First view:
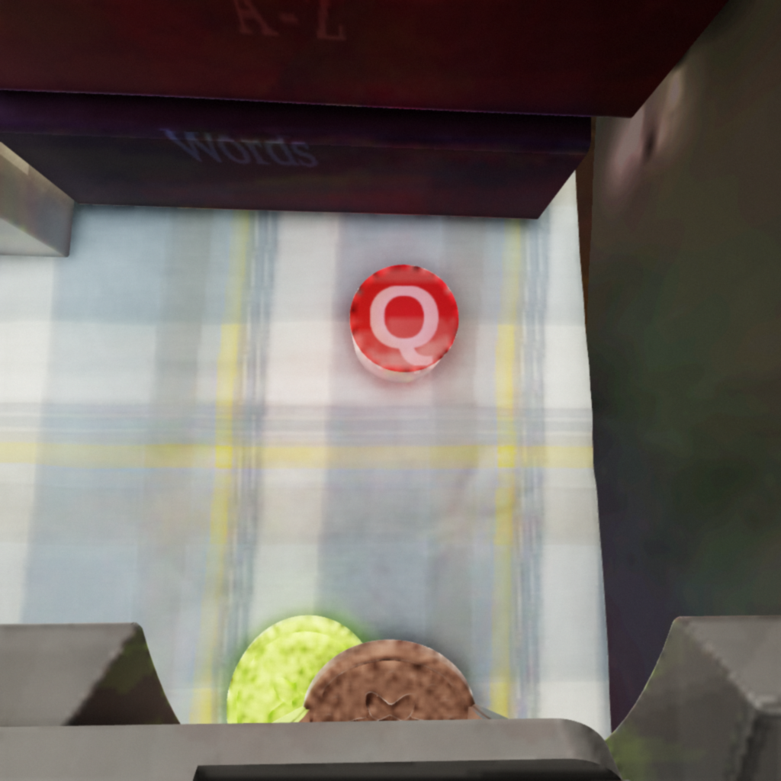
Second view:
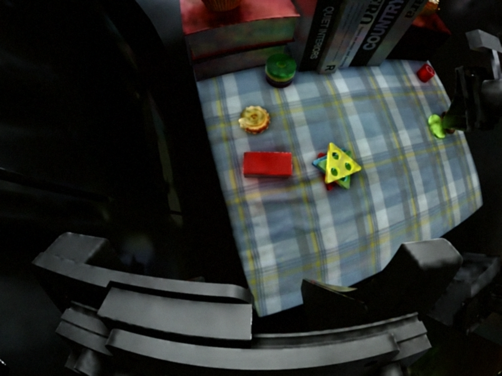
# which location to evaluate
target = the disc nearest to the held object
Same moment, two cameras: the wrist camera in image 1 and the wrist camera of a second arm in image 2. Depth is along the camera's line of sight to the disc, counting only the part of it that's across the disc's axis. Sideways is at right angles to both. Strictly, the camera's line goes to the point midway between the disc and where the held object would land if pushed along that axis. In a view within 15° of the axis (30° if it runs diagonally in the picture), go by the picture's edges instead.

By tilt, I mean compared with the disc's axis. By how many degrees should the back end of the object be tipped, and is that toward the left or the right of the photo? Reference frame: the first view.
2°, toward the left.

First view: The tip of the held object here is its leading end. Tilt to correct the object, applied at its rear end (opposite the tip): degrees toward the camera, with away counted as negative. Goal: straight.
12°

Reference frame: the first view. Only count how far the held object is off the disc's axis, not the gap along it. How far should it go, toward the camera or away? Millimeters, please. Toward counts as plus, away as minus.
-3.9 mm

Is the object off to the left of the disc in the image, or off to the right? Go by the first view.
It's off to the right.

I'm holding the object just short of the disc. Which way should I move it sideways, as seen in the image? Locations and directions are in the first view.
Left.

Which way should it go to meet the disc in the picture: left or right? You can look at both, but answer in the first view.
Left
